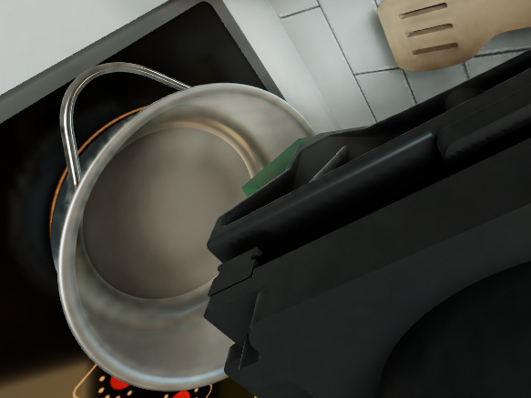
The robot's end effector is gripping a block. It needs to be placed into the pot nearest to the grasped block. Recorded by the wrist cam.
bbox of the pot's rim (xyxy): [73, 90, 331, 382]
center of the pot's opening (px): [240, 227]
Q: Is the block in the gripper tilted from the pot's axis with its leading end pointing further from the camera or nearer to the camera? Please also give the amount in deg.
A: further, 7 degrees
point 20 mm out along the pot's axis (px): [270, 235]
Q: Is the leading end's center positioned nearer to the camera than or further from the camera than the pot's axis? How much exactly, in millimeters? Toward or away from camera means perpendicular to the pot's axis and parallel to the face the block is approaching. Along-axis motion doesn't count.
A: further, 16.7 mm
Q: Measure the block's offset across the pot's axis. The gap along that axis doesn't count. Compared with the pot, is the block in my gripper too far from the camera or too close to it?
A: It's too far from the camera.
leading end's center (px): [286, 184]
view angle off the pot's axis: 36 degrees
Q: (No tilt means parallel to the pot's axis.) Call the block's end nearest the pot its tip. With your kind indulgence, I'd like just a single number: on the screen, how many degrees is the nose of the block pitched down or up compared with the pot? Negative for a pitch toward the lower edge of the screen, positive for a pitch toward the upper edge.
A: -2°
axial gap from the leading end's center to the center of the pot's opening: 3.4 mm
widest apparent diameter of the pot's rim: 306 px
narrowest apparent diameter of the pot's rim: 242 px
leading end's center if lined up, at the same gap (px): [245, 228]
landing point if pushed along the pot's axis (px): [281, 183]
